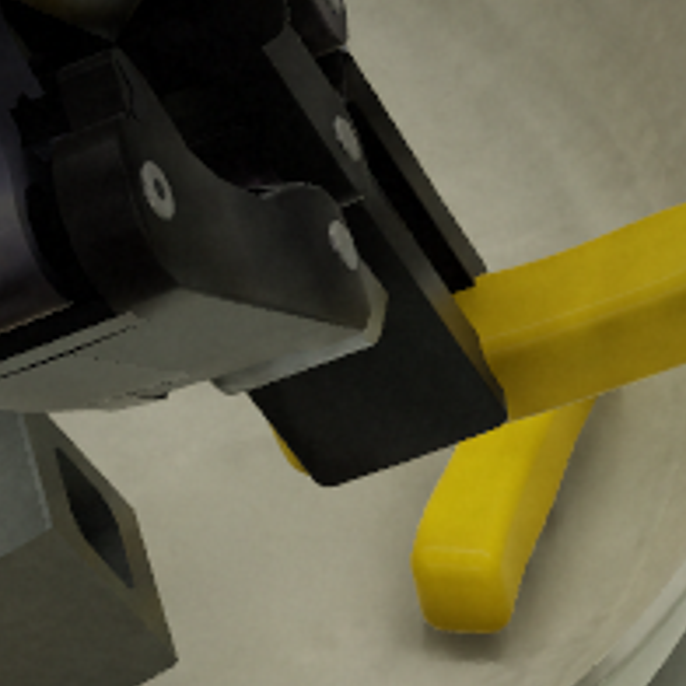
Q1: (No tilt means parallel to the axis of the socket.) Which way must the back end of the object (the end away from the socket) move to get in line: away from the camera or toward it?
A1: Away from the camera
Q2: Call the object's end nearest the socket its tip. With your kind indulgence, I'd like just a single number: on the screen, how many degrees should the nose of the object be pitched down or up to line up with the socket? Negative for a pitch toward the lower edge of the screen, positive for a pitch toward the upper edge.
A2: -12°
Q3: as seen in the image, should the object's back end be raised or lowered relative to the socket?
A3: it should be raised.
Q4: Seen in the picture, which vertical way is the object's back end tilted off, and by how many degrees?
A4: Down, 12°
